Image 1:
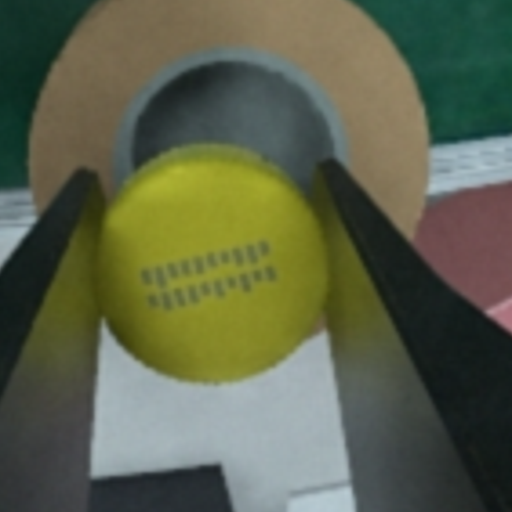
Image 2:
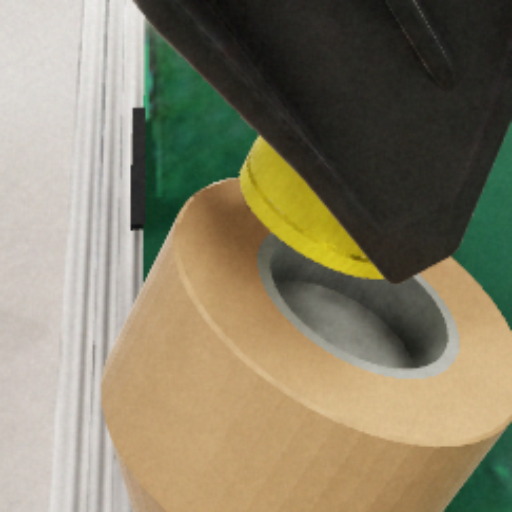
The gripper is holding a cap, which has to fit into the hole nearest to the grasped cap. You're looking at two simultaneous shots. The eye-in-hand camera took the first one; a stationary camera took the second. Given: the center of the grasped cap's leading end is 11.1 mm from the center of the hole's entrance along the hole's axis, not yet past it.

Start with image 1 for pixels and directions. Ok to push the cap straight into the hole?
Not yet. Move the cap 3.7 mm to the right and 11.2 mm toward the top of the picture. Then slide it straight in.
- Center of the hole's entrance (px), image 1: (231, 164)
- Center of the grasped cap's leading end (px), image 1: (210, 246)
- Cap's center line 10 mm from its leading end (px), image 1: (210, 260)
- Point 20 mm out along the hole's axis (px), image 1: (238, 180)
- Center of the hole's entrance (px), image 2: (362, 297)
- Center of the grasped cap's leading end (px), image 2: (329, 215)
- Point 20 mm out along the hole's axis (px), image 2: (417, 209)
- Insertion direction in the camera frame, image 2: [-0.52, 0.72, 0.46]
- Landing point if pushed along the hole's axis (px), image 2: (300, 265)
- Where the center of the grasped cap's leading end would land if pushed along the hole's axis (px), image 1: (208, 232)
